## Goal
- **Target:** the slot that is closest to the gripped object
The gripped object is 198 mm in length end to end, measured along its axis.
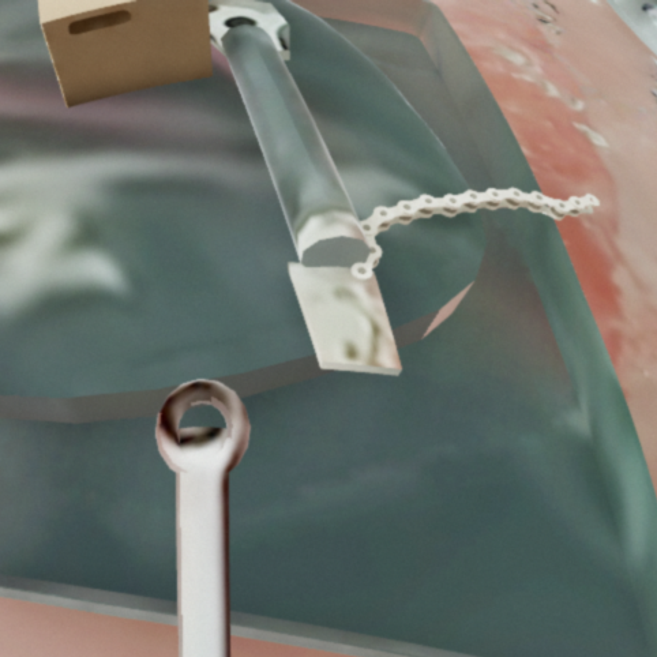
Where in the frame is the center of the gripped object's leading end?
(201, 378)
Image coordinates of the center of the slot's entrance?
(99, 22)
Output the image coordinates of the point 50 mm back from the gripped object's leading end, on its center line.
(201, 553)
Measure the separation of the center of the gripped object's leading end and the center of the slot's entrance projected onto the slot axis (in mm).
202.2 mm
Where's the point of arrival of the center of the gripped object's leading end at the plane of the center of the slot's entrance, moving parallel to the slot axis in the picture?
(111, 21)
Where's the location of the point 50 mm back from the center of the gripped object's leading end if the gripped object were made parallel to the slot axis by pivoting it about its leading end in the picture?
(243, 544)
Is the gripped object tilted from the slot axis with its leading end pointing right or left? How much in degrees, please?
Right, 13°
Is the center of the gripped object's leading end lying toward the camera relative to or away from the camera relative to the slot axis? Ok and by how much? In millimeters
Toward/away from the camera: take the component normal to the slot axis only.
Away, 1.2 mm
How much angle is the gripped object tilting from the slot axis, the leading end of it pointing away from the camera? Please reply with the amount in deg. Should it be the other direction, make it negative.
-11
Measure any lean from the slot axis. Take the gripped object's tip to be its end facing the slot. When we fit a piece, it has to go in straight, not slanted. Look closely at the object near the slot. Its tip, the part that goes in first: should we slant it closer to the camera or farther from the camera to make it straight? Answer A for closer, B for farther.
B
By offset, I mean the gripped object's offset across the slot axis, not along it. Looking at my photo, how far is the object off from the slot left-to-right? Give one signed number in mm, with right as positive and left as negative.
+5.2 mm
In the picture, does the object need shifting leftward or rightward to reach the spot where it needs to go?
It needs shifting leftward.
